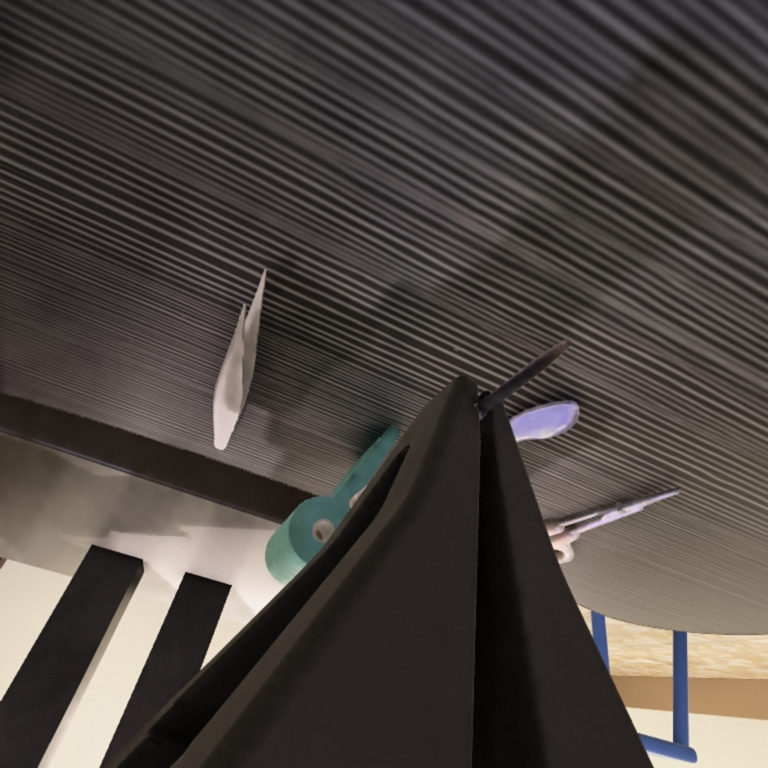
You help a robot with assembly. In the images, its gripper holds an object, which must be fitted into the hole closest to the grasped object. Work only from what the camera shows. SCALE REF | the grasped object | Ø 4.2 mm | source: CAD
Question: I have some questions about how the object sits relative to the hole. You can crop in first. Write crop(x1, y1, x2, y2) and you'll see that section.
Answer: crop(290, 460, 390, 560)
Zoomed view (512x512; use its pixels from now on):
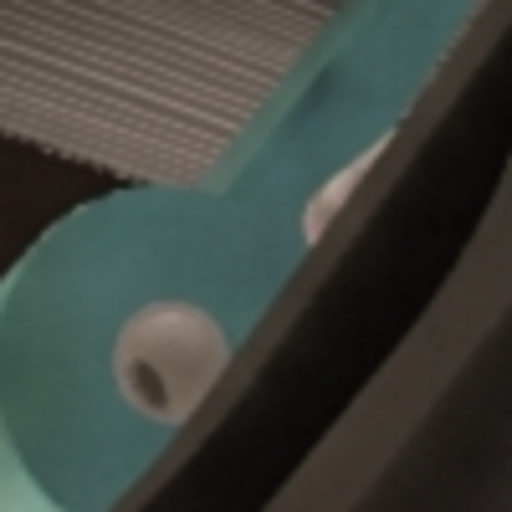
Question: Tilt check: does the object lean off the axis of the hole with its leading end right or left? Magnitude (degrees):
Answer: Can't tell exactly from this view: probably between 15 deg left and 28 deg right. I'd look again from closer, or from another side.
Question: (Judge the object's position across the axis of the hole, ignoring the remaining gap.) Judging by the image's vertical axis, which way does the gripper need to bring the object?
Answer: Down
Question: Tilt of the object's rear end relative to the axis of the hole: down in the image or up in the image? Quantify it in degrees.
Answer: Can't tell exactly from this view: probably between 17 deg up and 27 deg down. A closer look or another angle would help.
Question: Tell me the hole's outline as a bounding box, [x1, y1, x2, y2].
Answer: [125, 312, 219, 412]
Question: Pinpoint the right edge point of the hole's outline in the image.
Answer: (219, 366)
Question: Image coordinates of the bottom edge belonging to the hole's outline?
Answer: (169, 411)
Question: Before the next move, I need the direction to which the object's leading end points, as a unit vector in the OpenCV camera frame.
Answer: [-0.40, 0.48, 0.78]
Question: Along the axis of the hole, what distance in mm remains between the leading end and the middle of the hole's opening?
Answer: 22.0 mm
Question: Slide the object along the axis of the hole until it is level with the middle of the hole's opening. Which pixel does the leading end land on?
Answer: (205, 337)
